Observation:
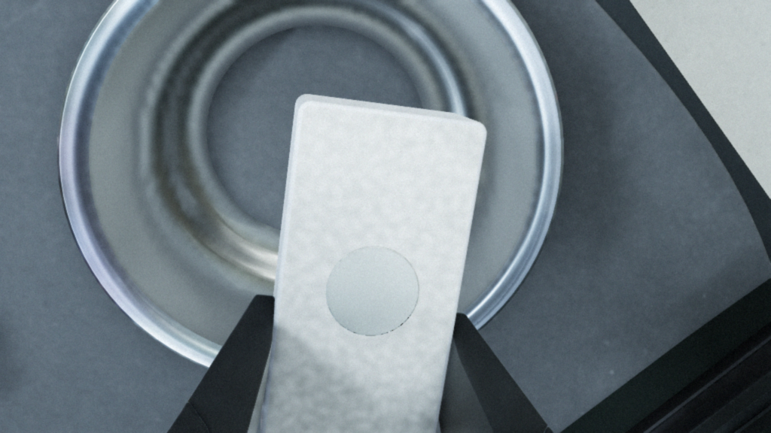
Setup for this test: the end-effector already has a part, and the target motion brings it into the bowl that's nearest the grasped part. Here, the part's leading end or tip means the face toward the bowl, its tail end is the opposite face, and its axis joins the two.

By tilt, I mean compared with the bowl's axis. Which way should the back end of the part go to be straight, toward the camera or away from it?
Away from the camera, by 6°.

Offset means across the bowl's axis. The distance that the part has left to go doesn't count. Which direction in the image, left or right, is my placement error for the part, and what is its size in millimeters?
Right, 6 mm

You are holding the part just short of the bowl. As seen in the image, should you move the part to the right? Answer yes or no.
No

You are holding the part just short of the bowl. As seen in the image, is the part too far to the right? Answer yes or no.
Yes

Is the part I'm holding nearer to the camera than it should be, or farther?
It's farther than it should be.

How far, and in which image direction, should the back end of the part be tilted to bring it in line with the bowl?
3° to the left

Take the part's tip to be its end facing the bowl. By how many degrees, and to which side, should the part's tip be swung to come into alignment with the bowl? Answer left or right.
3 degrees, right
